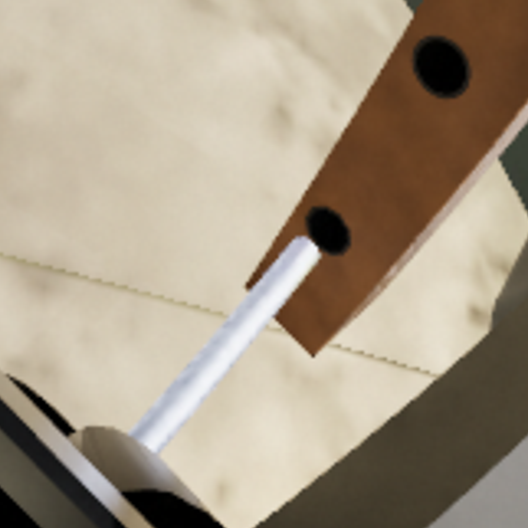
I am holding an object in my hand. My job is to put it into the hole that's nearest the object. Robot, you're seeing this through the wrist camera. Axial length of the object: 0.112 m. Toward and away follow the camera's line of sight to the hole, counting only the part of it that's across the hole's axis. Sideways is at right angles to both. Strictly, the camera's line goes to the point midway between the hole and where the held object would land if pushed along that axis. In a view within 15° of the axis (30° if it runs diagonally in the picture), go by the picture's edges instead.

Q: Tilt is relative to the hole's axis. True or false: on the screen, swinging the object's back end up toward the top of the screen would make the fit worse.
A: False
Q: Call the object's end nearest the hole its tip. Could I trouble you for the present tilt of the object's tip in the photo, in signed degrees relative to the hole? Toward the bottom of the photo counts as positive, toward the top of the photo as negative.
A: -10°
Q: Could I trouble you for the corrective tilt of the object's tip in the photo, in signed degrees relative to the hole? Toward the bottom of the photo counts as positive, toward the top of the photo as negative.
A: +10°
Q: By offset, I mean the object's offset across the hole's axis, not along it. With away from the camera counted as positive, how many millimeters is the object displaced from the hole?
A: -1.5 mm
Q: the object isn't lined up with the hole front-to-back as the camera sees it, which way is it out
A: forward, toward the camera
